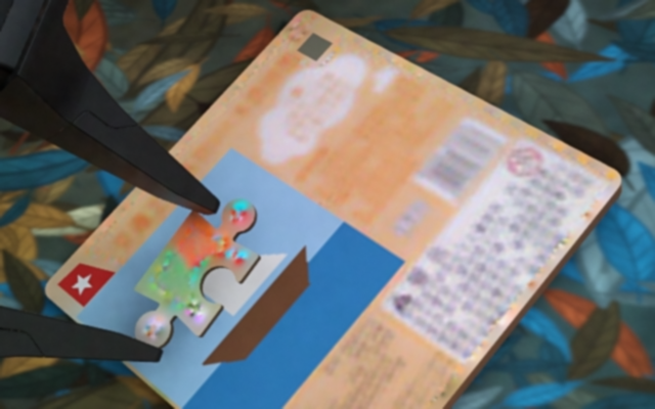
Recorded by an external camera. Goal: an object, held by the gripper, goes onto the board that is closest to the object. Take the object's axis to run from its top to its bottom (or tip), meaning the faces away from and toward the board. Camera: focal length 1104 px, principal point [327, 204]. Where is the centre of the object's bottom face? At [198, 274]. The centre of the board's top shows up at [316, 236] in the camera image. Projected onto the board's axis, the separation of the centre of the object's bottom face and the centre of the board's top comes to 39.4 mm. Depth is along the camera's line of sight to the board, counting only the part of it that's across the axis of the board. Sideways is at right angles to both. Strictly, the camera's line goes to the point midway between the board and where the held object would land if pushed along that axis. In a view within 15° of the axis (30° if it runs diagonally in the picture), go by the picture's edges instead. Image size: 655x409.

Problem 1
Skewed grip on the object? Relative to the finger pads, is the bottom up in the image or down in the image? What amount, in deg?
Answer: Hard to tell from this view: probably between 17 deg up and 13 deg down. A closer look or another angle would help.

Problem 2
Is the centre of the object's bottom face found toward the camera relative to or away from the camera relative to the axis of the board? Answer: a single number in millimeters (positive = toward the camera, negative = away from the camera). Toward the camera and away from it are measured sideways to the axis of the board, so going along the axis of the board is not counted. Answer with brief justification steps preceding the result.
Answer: Bottom at [198, 274], board at [316, 236]
Gap along the axis ≈ 39.4 mm
Pushed straight on, it lands at [243, 328]
Its miss has a component of 31.2 px toward the camera
Scale that way ≈ 2.53 px/mm
Offset = 31.2 / 2.53 = 12.3 mm
Final answer: 12.3

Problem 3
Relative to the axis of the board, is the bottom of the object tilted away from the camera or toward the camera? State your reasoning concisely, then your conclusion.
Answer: Bottom at [198, 274]
10 mm back along its center line: [185, 266]
If it were straight, that would be at [185, 259]
The difference has a component of 5.6 px toward the camera
At about 2.77 px/mm, that's 5.6 / 2.77 = 2.0 mm
Its top leans asin(2.0 / 10) = 12° that way, so its bottom points away from the camera
Final answer: Away
